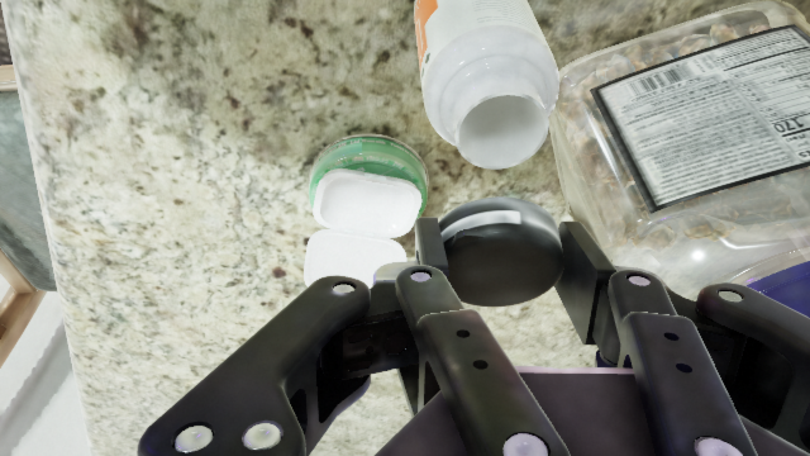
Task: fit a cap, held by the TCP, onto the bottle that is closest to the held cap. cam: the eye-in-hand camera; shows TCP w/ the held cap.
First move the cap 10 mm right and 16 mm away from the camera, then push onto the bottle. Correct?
Not yet. That move goes the wrong way. Swing the cap's tail end 5 degrees right and 3 degrees toward the camera, pivoting on its leading end. Shift the cap 10 mm right and 16 mm toward the camera. Then slide it straight on.
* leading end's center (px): (494, 238)
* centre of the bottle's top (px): (501, 133)
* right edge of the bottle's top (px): (548, 120)
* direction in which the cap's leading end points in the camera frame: [0.03, -0.77, 0.64]
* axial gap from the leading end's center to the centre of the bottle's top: 31 mm
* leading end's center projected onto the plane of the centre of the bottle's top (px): (480, 175)
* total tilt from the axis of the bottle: 6 degrees
